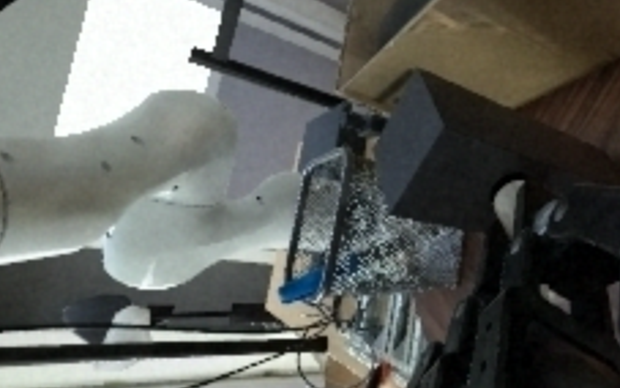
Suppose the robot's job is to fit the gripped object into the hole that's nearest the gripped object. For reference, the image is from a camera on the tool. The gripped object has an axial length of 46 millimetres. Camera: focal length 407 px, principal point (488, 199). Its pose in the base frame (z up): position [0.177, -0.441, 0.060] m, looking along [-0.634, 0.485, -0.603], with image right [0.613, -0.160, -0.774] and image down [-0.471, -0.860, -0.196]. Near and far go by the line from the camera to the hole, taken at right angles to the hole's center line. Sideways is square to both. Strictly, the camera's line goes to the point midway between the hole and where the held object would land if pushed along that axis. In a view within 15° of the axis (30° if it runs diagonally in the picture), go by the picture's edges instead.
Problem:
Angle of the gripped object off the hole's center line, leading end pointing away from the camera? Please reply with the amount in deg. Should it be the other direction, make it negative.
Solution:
-4
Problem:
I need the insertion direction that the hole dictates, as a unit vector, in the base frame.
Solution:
[-0.29, 0.96, 0.00]
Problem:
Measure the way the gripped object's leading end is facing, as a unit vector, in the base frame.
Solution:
[-0.29, 0.96, 0.08]
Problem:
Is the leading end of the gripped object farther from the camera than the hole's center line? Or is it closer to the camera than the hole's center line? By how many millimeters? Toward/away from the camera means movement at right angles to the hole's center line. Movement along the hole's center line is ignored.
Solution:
closer, 0.7 mm
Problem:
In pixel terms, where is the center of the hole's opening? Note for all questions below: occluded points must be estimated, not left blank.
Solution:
(510, 190)
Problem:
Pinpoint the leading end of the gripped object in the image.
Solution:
(511, 194)
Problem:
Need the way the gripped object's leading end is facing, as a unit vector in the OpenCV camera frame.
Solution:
[-0.39, -0.70, 0.60]
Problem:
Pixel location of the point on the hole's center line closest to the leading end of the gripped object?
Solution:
(513, 195)
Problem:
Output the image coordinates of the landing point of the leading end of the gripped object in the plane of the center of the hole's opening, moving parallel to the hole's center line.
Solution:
(509, 189)
